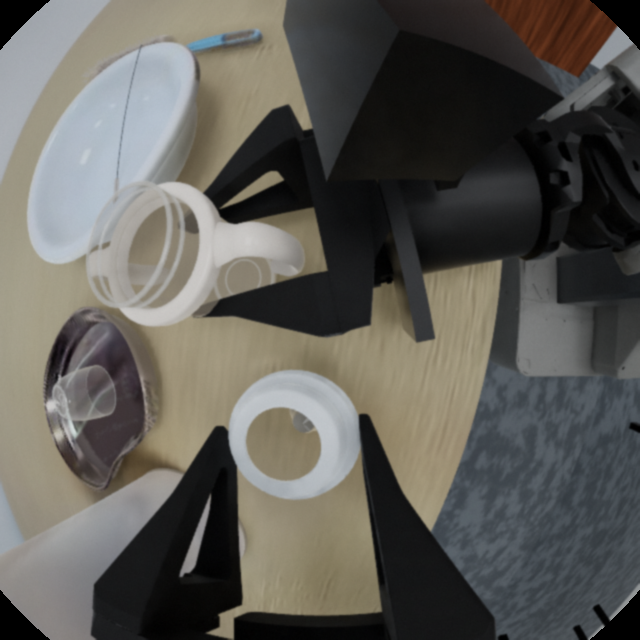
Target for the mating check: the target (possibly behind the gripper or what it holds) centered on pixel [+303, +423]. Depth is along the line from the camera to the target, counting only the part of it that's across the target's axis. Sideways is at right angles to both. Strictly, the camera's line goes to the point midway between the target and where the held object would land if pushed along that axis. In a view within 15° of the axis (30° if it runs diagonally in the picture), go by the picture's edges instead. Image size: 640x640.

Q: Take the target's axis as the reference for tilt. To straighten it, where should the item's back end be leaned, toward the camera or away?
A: It should be leaned away from the camera.
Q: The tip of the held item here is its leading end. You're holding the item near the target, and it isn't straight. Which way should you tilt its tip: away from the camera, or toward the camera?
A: toward
